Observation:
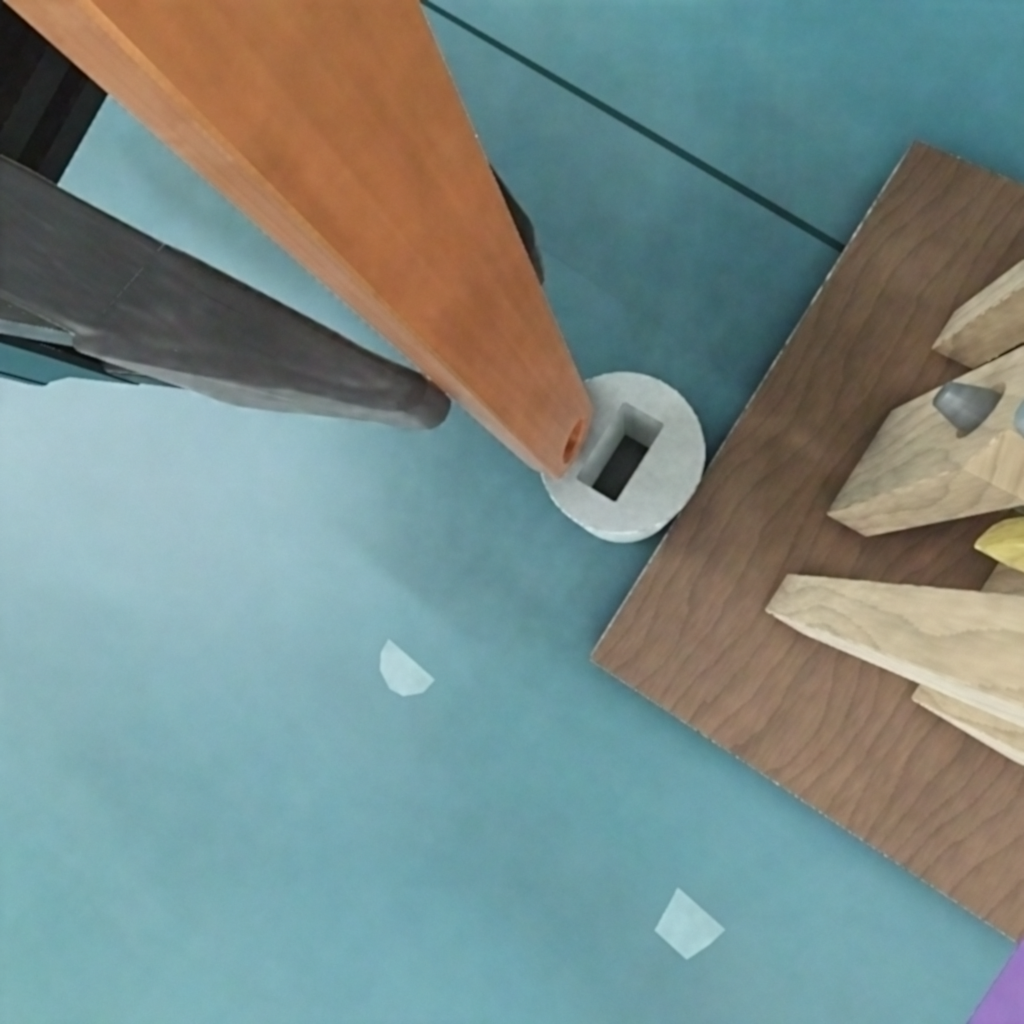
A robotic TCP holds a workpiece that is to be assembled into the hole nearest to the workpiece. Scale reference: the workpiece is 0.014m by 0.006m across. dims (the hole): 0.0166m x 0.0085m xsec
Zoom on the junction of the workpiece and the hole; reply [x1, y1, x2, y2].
[420, 300, 750, 630]
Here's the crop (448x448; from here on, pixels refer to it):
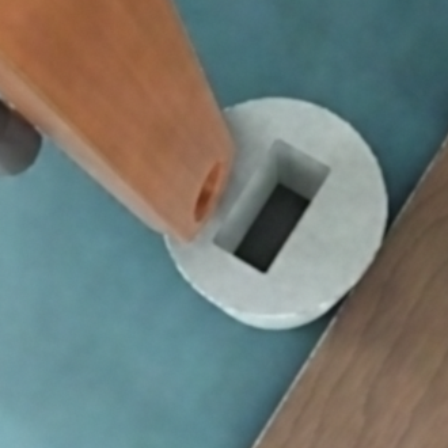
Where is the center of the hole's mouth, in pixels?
[271, 206]
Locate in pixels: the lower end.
[197, 194]
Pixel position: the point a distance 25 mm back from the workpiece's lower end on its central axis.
[158, 139]
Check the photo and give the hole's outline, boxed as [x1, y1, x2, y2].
[210, 137, 332, 275]
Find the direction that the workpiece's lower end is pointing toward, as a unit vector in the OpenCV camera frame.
[0.25, 0.13, 0.96]
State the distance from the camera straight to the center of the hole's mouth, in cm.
11.3 cm
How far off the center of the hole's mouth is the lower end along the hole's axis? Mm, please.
Unclear from nearly end-on: about 0 to 3 mm. A look from the side would settle it.
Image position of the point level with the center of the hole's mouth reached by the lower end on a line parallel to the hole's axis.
[197, 195]
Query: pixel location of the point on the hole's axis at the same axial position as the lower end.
[271, 205]
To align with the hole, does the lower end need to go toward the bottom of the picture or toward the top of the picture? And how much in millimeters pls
1.8 mm down
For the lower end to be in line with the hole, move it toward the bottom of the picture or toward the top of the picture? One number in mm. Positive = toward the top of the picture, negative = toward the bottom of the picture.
-1.8
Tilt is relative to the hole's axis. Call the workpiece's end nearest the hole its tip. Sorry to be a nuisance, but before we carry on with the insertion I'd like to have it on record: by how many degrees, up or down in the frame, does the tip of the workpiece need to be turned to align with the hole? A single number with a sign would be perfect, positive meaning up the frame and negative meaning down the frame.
+3°
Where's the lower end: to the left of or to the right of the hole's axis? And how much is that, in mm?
9.7 mm left
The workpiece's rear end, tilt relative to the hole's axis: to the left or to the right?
Left
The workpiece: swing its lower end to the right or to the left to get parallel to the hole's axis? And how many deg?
4° left
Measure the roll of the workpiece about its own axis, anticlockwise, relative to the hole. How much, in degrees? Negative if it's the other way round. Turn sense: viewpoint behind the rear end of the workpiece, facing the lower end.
+7
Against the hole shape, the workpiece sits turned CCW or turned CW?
CCW
